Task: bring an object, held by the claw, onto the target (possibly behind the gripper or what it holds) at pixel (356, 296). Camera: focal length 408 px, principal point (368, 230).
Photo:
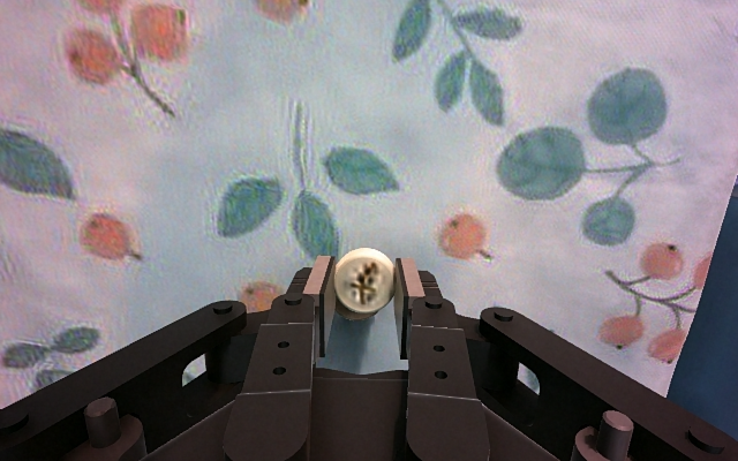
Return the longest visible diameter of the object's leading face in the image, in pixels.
60 px

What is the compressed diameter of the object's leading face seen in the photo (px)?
57 px

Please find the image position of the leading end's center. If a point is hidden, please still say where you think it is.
(365, 276)

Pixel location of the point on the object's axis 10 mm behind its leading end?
(364, 284)

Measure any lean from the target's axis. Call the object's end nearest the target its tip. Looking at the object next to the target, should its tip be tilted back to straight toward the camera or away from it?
Its tip should be tilted back toward the camera.

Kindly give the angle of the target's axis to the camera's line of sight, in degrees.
25 degrees

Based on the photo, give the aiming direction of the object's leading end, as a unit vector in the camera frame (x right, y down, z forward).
[0.02, -0.20, 0.98]

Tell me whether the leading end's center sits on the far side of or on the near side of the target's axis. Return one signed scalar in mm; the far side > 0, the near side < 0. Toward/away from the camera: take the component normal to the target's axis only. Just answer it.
-10.6

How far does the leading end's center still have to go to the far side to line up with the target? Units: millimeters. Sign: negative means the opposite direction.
10.6
